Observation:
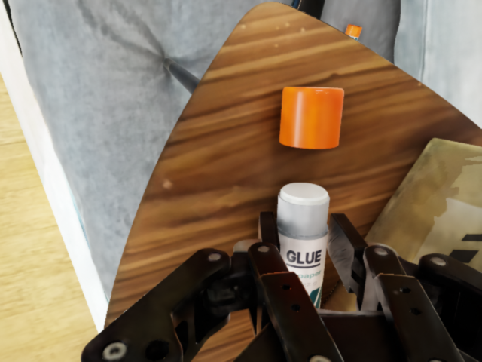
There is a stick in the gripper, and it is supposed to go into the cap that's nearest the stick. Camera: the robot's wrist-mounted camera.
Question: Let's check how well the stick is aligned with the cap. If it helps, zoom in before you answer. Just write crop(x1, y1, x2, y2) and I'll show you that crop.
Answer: crop(170, 120, 400, 350)
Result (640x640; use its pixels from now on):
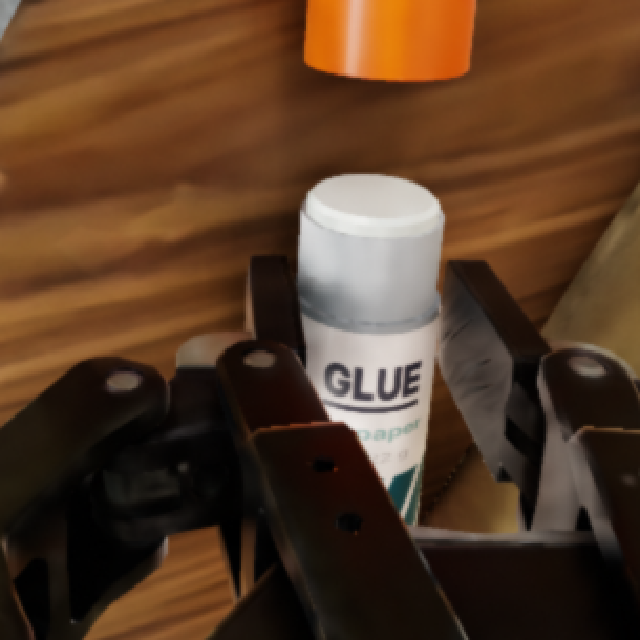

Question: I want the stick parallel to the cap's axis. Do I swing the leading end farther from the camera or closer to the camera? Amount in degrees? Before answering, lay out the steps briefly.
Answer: Leading end at (373, 193)
30 mm back along its center line: (361, 346)
If it were straight, that would be at (360, 350)
The difference has a component of 4.4 px farther from the camera
At about 2.53 px/mm, that's 4.4 / 2.53 = 1.7 mm
Its tail end leans asin(1.7 / 30) = 3° that way, so its leading end points closer to the camera
Answer: farther, 3°

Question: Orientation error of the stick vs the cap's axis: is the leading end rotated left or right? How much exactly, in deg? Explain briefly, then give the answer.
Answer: Leading end at (373, 193)
30 mm back along its center line: (361, 346)
If it were straight, that would be at (360, 350)
The difference has a component of 0.9 px right
At about 5.59 px/mm, that's 0.9 / 5.59 = 0.2 mm
Its tail end leans asin(0.2 / 30) = 0° that way
Answer: 0°

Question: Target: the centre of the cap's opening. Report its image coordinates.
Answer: (385, 64)

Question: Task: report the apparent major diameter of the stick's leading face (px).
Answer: 133 px

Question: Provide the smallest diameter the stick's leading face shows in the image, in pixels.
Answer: 47 px

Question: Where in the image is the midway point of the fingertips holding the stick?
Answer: (358, 304)

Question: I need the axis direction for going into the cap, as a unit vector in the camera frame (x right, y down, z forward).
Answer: [0.02, -0.96, -0.29]

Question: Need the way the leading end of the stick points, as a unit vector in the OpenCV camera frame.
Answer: [0.01, -0.94, -0.34]

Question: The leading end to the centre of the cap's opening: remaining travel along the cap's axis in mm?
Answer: 21.8 mm

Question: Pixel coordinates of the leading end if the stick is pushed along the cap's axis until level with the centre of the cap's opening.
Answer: (383, 68)
